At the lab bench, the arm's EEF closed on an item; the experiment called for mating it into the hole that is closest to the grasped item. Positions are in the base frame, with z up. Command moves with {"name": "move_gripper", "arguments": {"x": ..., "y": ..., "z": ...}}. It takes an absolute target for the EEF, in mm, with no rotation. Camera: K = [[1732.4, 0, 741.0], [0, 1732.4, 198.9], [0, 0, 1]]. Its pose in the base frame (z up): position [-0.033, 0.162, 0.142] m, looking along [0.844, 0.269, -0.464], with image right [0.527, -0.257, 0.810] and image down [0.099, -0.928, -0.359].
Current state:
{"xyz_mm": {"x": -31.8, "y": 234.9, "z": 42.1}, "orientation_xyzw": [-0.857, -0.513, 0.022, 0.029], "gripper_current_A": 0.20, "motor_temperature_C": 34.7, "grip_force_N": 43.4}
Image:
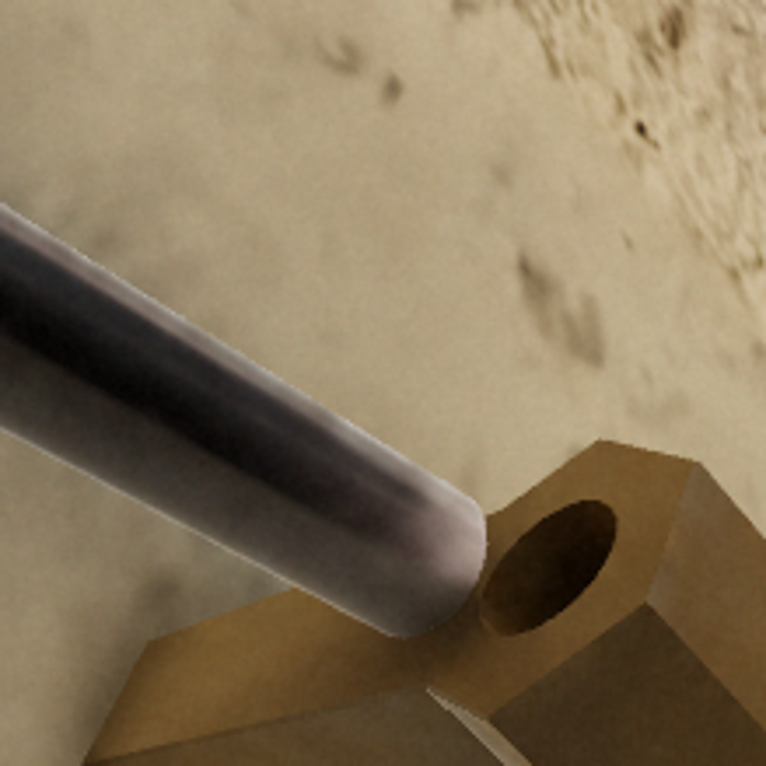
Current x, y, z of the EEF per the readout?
{"x": -31.8, "y": 234.9, "z": 42.1}
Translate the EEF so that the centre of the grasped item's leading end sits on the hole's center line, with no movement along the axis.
{"name": "move_gripper", "arguments": {"x": -31.8, "y": 234.9, "z": 51.2}}
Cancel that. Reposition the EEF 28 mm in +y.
{"name": "move_gripper", "arguments": {"x": -31.8, "y": 262.9, "z": 42.1}}
